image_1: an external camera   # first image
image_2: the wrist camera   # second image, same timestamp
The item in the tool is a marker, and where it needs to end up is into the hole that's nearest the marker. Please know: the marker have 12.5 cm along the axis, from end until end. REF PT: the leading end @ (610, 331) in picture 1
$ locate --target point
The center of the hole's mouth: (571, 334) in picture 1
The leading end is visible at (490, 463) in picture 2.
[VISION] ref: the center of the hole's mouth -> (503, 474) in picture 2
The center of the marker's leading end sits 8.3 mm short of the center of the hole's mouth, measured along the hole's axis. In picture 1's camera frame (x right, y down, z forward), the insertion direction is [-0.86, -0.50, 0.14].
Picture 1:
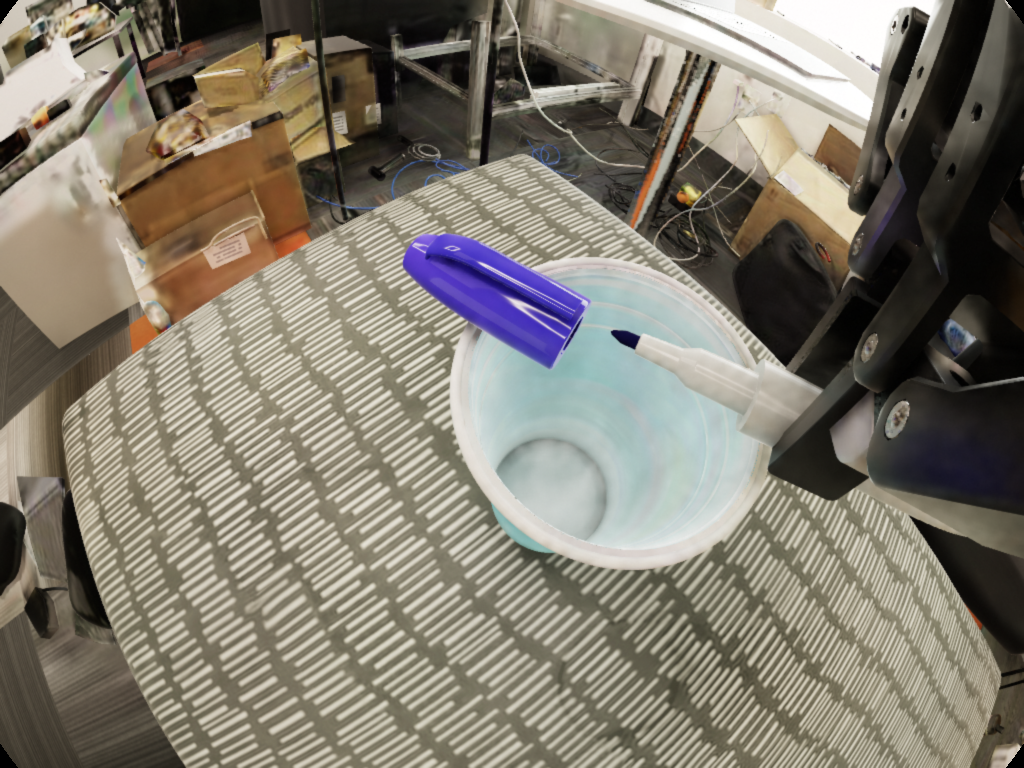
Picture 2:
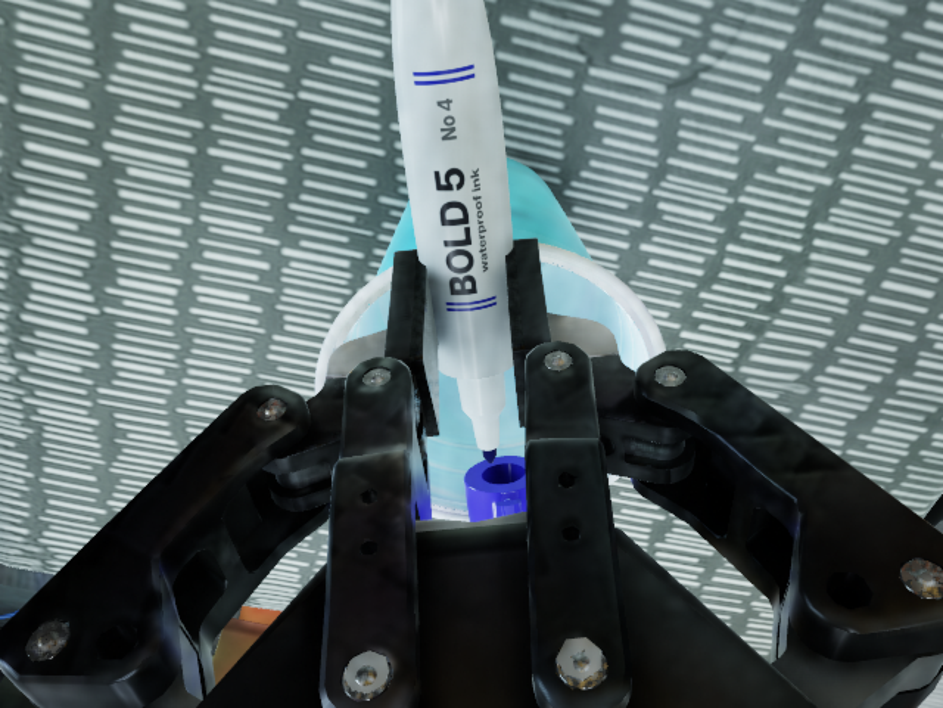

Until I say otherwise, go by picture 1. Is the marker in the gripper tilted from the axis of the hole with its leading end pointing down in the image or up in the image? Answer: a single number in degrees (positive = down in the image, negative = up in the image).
7
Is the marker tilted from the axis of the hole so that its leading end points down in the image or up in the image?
down
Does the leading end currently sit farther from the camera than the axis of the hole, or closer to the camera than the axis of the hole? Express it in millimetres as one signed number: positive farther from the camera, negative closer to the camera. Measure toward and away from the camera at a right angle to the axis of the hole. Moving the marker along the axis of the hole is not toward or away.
-2
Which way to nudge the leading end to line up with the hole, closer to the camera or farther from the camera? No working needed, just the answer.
farther
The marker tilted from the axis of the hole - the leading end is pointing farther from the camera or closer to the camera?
farther
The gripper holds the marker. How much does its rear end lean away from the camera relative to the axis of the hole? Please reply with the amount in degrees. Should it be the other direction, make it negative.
-8
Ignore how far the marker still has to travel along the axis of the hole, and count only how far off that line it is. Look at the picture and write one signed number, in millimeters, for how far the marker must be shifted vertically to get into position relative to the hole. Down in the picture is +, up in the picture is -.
+5 mm
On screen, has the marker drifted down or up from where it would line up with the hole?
Up
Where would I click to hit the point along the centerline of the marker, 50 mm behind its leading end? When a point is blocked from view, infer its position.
(789, 412)
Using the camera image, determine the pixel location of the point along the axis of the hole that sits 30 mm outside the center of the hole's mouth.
(672, 392)
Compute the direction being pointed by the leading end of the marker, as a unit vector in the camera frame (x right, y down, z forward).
[-0.87, -0.40, 0.29]
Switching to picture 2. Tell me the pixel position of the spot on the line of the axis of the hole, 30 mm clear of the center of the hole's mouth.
(495, 385)
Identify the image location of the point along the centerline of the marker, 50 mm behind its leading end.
(473, 320)
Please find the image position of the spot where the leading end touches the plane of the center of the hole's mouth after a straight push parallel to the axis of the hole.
(493, 486)
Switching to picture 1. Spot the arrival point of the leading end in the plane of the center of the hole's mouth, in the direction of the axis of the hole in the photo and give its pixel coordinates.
(581, 315)
